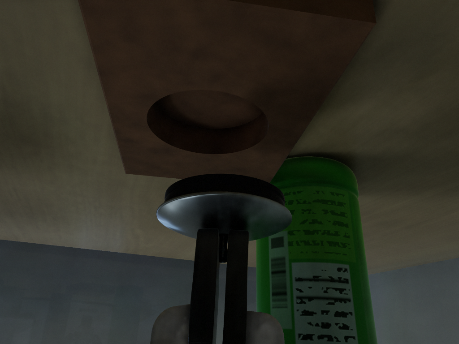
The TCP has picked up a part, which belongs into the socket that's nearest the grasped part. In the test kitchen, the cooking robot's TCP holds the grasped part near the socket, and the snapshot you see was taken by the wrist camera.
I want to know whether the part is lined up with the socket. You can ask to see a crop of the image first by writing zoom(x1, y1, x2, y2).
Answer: zoom(60, 30, 340, 310)
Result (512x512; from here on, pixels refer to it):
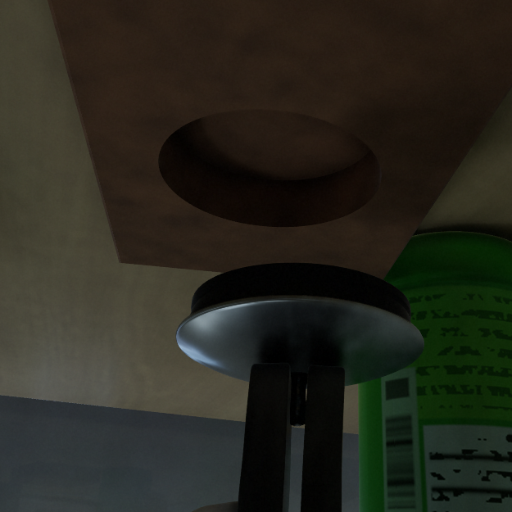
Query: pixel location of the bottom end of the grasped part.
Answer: (301, 310)
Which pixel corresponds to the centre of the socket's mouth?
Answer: (270, 176)
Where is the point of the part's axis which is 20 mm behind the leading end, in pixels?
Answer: (297, 403)
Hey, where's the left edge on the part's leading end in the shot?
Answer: (192, 304)
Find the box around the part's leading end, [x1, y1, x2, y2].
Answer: [191, 261, 410, 346]
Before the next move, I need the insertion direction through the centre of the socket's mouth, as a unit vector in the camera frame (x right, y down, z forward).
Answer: [0.04, -0.91, 0.41]
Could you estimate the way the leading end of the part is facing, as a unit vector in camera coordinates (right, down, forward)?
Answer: [0.03, -0.89, 0.45]
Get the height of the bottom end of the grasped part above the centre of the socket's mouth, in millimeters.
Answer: 34.1 mm
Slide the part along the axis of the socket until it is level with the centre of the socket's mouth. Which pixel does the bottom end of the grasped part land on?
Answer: (307, 172)
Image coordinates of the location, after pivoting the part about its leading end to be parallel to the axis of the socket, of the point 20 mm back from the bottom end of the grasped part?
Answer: (296, 404)
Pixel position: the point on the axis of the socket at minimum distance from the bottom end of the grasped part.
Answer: (260, 312)
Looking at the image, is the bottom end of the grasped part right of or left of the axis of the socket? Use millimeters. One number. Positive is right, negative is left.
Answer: +8.7
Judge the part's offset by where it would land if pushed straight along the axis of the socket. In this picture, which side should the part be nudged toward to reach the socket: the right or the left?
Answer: It should be nudged toward the left.
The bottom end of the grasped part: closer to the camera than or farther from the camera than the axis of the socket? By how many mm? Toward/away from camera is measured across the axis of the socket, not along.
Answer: closer, 3.3 mm
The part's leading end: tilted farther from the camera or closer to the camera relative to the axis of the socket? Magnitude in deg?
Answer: farther, 3°
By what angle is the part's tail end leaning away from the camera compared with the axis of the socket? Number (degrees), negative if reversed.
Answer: -3
